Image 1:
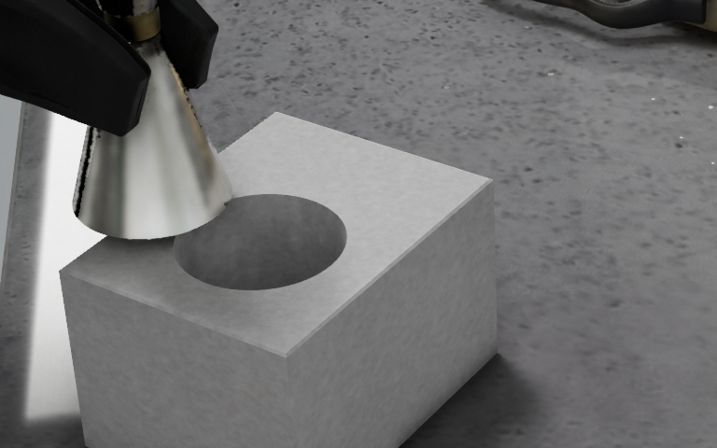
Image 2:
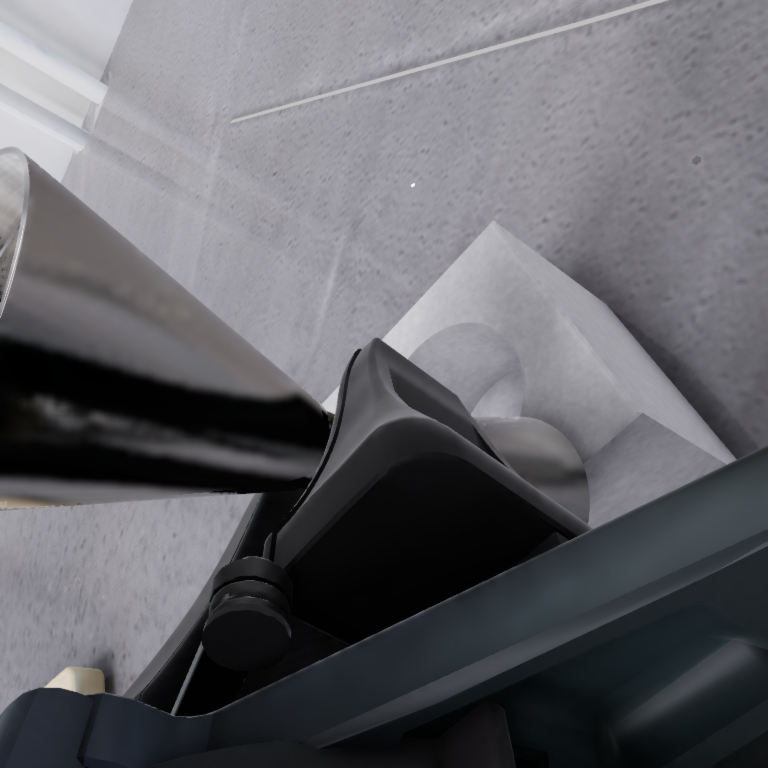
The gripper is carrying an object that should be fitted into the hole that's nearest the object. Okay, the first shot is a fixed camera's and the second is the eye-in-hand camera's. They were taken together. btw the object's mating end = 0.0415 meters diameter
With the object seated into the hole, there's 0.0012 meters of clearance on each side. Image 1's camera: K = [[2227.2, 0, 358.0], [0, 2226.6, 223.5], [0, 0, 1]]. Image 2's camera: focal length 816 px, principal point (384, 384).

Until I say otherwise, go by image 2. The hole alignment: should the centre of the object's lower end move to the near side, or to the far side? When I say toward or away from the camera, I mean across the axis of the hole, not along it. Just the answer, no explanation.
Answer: far side
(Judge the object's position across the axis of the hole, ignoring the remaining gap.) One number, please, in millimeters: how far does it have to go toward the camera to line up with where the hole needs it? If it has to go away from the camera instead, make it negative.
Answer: -29.7 mm
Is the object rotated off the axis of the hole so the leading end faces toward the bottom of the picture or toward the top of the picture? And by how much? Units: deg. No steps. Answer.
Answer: 1° up
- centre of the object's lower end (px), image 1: (152, 197)
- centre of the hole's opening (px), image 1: (260, 240)
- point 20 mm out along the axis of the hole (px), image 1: (253, 173)
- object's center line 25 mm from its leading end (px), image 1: (142, 112)
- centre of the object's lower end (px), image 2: (503, 512)
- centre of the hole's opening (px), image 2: (447, 407)
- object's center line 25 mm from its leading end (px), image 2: (424, 485)
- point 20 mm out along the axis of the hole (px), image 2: (390, 380)
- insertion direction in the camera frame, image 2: [0.69, 0.32, 0.65]
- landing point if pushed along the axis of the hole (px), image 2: (510, 514)
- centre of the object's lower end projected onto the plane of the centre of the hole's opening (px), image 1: (153, 205)
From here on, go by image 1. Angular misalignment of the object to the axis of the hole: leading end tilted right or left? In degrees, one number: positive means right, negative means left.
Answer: 0
